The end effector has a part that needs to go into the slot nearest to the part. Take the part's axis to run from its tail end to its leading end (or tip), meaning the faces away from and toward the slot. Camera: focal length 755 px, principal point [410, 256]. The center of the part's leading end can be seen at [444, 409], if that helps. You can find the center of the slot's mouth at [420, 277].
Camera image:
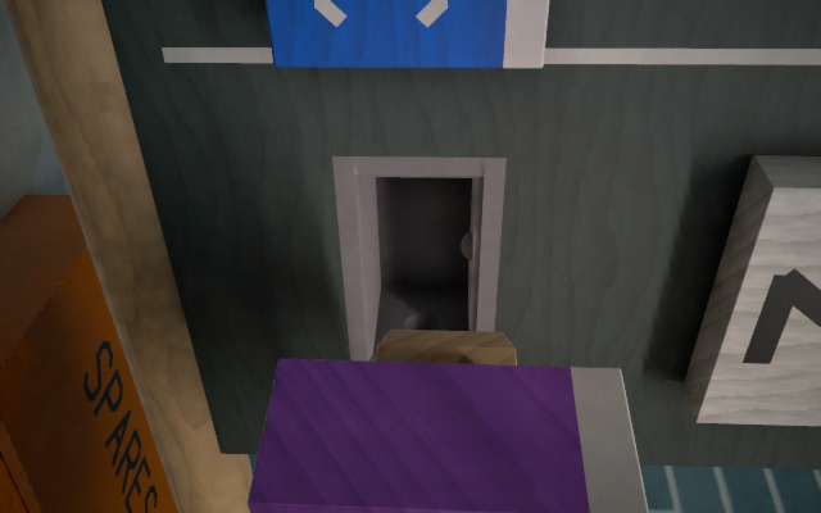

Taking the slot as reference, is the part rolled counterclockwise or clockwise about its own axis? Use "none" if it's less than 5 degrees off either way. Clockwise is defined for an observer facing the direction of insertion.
none
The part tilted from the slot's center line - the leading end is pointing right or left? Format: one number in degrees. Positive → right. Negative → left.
0
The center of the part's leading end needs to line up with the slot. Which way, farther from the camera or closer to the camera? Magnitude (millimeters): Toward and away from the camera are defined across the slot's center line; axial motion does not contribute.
Closer, 2.4 mm
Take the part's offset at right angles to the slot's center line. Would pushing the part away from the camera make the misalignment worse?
Yes
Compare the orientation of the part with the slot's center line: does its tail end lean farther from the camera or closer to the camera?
Farther
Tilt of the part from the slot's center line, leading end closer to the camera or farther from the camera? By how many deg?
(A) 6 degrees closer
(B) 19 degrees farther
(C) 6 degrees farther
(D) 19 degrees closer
A
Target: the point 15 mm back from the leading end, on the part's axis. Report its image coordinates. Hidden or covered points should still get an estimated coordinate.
[442, 500]
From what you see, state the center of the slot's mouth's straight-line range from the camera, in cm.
13.6 cm
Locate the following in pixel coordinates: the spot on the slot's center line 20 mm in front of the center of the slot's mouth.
[415, 356]
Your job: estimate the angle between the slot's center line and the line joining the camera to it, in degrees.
39 degrees
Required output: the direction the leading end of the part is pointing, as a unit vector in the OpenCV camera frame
[0.05, -0.69, 0.72]
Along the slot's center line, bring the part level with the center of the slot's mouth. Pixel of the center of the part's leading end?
[445, 288]
